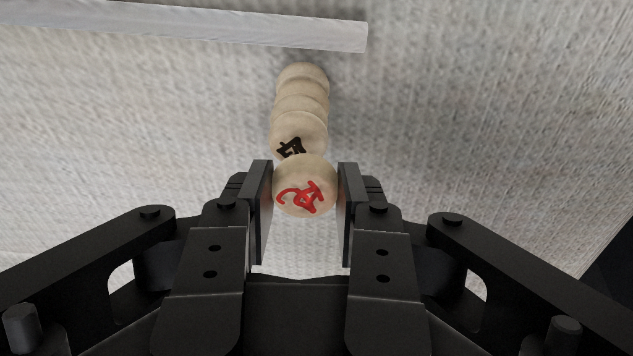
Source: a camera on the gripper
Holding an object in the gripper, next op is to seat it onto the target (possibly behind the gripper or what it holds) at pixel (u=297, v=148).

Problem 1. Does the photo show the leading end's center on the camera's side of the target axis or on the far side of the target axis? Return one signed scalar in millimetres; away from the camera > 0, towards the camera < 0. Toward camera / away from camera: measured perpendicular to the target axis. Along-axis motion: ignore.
-5.1
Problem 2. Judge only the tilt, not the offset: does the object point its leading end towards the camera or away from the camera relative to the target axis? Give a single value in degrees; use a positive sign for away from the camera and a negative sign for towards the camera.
8
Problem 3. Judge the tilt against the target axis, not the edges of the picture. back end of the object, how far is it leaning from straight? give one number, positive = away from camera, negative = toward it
-8°
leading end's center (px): (305, 176)
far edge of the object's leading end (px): (303, 199)
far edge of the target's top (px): (296, 167)
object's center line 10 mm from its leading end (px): (304, 194)
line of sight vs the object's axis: 40 degrees
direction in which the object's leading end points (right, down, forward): [0.01, -0.65, 0.76]
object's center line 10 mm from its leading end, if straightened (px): (303, 197)
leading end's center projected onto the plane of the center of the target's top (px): (308, 140)
